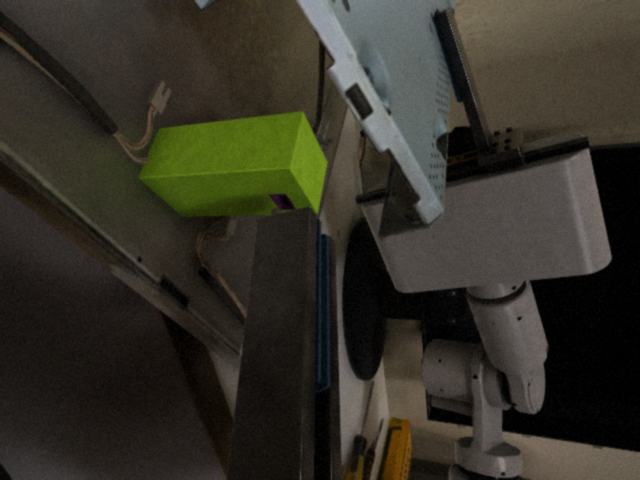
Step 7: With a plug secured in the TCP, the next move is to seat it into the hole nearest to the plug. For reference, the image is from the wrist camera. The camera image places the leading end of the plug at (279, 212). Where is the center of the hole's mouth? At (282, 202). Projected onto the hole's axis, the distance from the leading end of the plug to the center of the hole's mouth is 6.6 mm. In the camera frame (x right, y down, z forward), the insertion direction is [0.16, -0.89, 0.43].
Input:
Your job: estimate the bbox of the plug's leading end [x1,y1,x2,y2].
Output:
[271, 207, 288, 218]

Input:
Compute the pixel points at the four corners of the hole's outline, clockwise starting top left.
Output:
(270, 195), (285, 195), (294, 208), (280, 209)

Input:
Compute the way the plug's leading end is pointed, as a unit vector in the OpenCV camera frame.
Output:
[0.08, -0.84, 0.54]

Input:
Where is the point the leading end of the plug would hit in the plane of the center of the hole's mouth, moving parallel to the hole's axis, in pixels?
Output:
(283, 197)

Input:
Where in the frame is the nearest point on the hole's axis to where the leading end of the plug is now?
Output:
(279, 217)

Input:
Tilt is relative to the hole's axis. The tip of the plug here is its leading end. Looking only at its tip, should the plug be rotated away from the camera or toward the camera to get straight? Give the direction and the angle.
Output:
Toward the camera, 7.4°

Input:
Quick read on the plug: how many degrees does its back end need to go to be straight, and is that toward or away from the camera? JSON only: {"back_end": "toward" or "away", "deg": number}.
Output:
{"back_end": "away", "deg": 7.4}

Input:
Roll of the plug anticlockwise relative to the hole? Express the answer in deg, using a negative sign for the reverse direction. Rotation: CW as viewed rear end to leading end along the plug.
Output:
15.7

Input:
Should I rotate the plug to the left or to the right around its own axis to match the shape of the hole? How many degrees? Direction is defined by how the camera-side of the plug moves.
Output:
15.7° right

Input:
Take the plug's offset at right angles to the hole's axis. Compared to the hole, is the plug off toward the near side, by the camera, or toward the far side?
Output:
Toward the near side, 3 mm.

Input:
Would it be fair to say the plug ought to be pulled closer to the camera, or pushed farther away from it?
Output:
pushed
